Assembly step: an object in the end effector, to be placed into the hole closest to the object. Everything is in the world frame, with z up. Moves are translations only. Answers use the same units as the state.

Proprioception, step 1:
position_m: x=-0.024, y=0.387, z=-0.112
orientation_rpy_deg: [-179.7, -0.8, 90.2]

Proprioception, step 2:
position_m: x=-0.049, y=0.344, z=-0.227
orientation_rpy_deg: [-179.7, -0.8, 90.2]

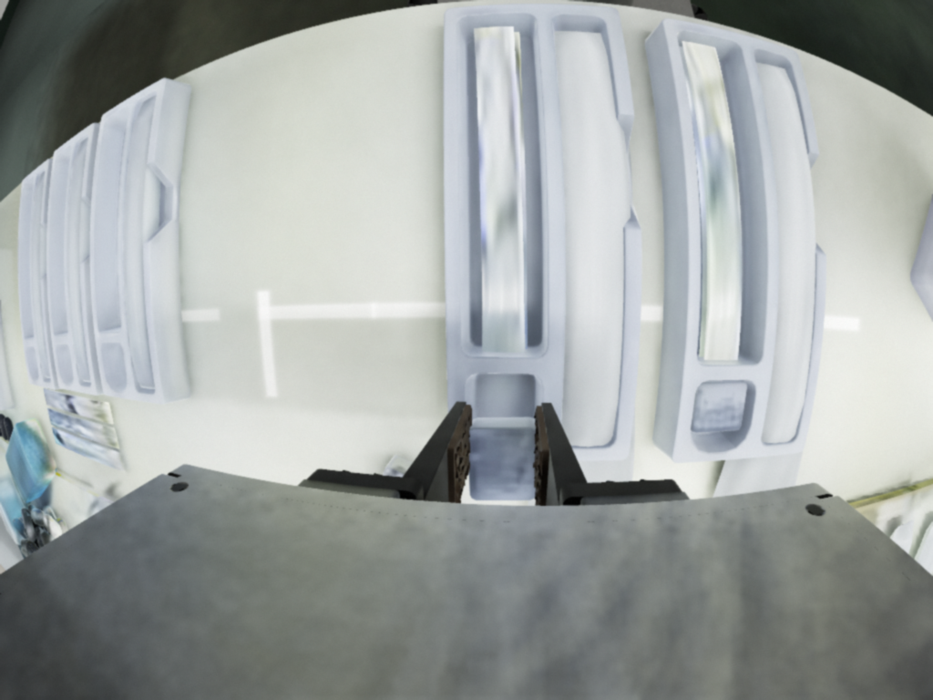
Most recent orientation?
[-179.7, -0.8, 90.2]

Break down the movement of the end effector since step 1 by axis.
x=-0.025, y=-0.043, z=-0.115

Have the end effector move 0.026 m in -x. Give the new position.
x=-0.075, y=0.344, z=-0.227
